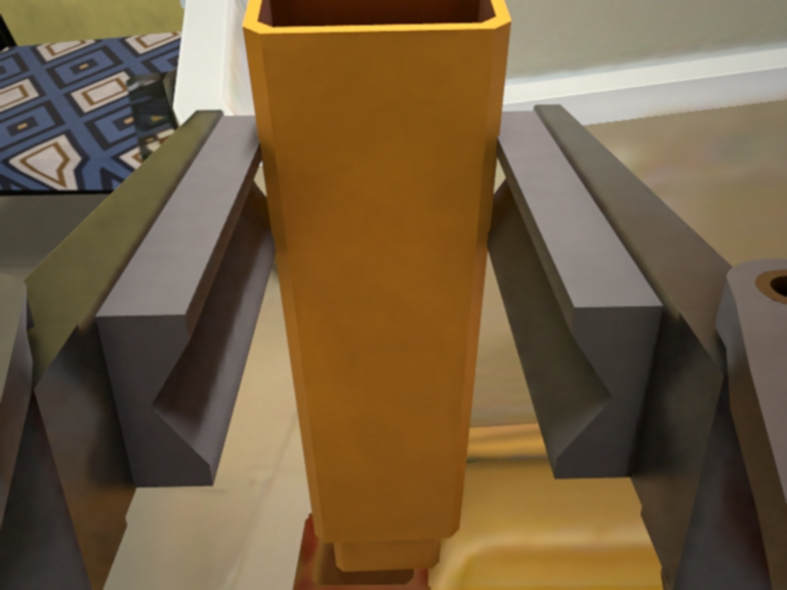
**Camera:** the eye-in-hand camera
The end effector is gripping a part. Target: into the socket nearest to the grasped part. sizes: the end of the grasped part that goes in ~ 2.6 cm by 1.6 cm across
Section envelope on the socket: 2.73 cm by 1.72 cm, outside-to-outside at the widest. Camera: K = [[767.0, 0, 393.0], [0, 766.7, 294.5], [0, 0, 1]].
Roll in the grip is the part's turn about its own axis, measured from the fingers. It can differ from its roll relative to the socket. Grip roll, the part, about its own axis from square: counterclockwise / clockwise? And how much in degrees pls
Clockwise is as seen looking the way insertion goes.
1° counterclockwise
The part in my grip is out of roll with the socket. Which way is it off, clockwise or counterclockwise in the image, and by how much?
Counterclockwise, by 7°.
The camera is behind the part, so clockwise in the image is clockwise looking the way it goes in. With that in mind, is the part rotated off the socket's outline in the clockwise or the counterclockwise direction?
It's rotated off in the counterclockwise direction.
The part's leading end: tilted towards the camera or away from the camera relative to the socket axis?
away
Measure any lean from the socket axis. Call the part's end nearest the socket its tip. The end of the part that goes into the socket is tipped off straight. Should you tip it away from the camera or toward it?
toward
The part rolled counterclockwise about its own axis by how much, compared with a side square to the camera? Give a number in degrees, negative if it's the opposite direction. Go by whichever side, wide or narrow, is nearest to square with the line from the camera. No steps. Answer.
1
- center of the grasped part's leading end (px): x=387, y=540
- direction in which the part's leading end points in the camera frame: [0.00, 0.73, 0.68]
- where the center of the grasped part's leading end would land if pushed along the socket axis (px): x=390, y=550
